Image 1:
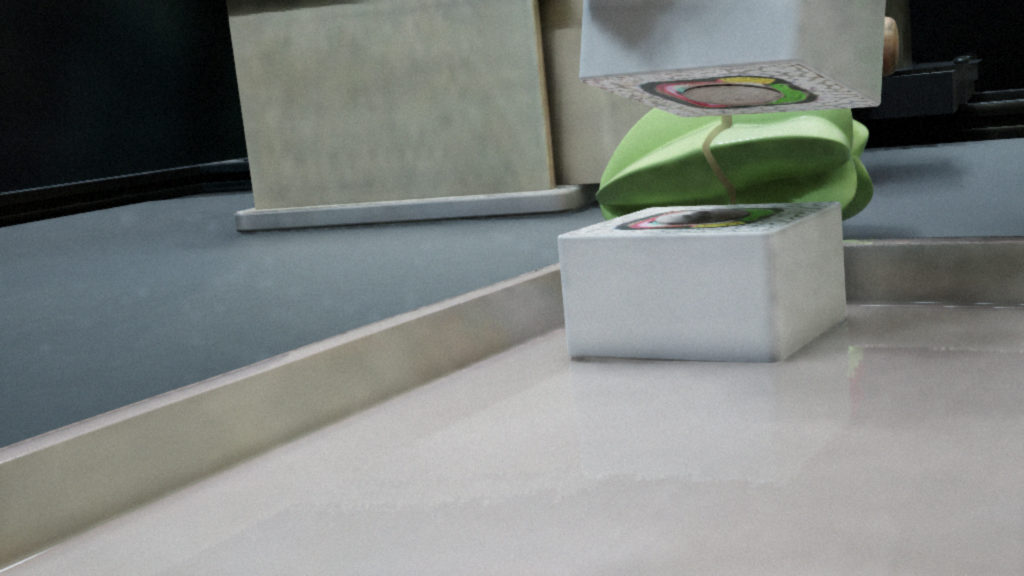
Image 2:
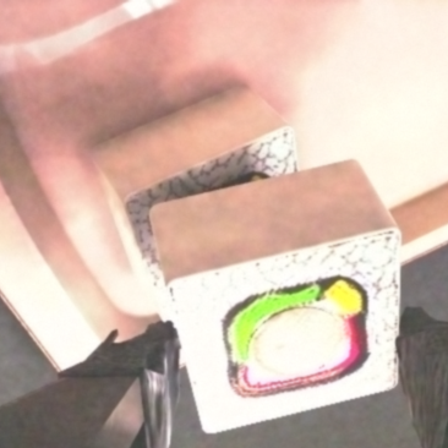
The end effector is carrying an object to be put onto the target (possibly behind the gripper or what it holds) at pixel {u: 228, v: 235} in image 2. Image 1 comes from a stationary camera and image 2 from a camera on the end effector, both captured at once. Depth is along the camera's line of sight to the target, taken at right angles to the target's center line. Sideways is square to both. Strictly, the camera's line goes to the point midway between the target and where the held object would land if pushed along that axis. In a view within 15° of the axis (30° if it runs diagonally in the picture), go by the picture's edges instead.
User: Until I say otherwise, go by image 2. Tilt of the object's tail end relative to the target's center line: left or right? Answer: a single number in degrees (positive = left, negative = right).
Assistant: 12
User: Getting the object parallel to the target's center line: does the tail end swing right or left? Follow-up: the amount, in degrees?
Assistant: right, 12°
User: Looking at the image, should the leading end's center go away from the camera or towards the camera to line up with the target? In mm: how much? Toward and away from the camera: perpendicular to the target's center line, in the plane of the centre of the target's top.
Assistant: away, 6.3 mm
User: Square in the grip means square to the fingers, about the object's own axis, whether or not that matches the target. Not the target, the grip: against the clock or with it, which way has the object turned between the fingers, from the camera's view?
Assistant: against
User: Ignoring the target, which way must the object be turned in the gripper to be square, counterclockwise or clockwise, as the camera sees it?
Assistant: It must be turned clockwise in the gripper.
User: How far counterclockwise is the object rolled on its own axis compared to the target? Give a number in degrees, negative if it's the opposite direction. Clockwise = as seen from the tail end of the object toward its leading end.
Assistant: -3
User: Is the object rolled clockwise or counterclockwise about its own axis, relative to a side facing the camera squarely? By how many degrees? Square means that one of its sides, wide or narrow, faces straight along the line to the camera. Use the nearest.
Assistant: clockwise, 10°
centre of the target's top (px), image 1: x=702, y=215
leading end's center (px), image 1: x=732, y=96
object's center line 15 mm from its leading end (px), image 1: x=736, y=5
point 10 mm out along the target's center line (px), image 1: x=697, y=155
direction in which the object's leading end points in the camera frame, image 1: [-0.06, 1.00, -0.02]
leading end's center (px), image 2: x=265, y=264
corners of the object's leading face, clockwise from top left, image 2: x=146, y=203, x=359, y=154, x=363, y=313, x=185, y=357
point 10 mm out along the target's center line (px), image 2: x=249, y=262
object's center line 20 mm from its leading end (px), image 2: x=292, y=337
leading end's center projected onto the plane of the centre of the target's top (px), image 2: x=221, y=210
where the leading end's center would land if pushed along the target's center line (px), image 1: x=739, y=213
